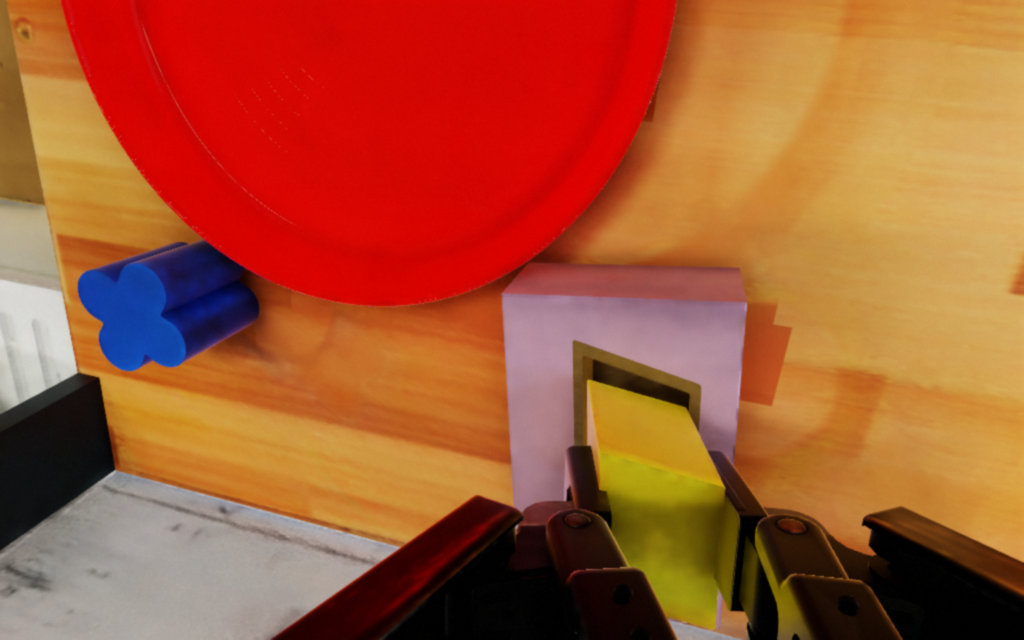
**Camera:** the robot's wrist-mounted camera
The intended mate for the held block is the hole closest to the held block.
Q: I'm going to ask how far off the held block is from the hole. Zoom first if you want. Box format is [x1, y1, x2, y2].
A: [510, 290, 840, 620]
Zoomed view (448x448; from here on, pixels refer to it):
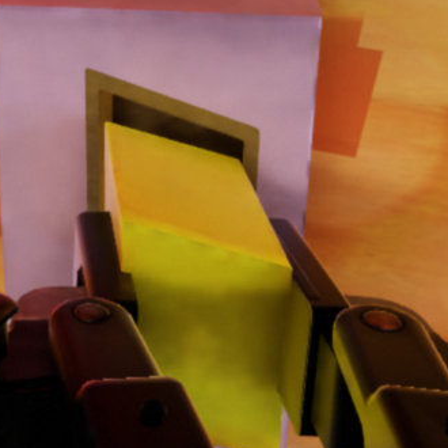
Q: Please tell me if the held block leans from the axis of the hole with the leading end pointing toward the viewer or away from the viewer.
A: away
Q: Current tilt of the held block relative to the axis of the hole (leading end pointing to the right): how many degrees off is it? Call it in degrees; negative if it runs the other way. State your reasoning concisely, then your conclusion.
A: Leading end at [170, 224]
30 mm back along its center line: [194, 312]
If it were straight, that would be at [155, 316]
The difference has a component of 37.9 px to the right
At about 5.9 px/mm, that's 37.9 / 5.9 = 6.4 mm
Its tail end leans asin(6.4 / 30) = 12° that way, so its leading end points to the left
Answer: -12
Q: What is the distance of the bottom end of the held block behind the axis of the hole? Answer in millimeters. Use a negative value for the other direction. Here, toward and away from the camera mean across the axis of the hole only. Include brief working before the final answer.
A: Leading end at [170, 224], hole at [169, 201]
Gap along the axis ≈ 4.0 mm
Pushed straight in, it lands at [172, 214]
Its miss has a component of 11.6 px away from the viewer
Scale that way ≈ 4.11 px/mm
Offset = 11.6 / 4.11 = 2.8 mm
Answer: 2.8
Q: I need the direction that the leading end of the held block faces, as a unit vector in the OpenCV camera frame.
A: [0.04, -0.31, 0.95]
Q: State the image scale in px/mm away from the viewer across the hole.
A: 4.1
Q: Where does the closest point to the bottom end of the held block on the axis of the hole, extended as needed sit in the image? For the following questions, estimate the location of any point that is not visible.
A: [167, 211]
